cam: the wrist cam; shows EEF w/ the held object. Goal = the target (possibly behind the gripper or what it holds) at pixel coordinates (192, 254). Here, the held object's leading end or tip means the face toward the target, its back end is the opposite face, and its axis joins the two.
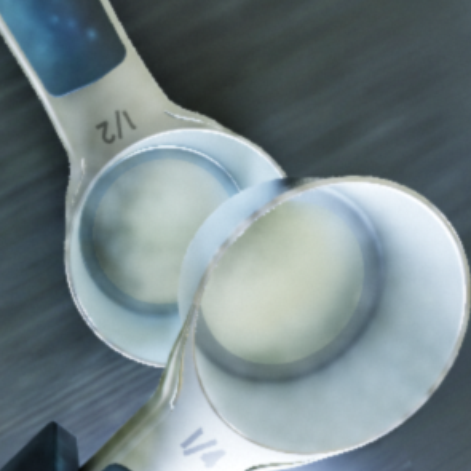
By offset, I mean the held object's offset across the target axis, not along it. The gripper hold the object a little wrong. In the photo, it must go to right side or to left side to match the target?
Left side
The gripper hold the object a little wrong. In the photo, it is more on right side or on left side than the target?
Right side
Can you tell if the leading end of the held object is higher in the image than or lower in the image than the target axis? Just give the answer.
lower
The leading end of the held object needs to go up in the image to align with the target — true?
yes
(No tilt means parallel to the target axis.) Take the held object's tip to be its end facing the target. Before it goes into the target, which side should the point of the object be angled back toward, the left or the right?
It should be angled back toward the left.
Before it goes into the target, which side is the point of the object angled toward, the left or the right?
It's angled toward the right.
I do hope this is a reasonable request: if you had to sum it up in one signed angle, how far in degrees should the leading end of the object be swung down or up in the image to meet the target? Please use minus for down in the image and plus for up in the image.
-2°
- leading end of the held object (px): [282, 285]
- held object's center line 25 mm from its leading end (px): [333, 327]
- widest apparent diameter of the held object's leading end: 217 px
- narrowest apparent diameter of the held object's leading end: 190 px
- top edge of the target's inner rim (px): [193, 130]
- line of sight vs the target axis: 21°
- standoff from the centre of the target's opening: 2.59 cm
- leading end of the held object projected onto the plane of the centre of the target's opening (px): [243, 260]
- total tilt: 4°
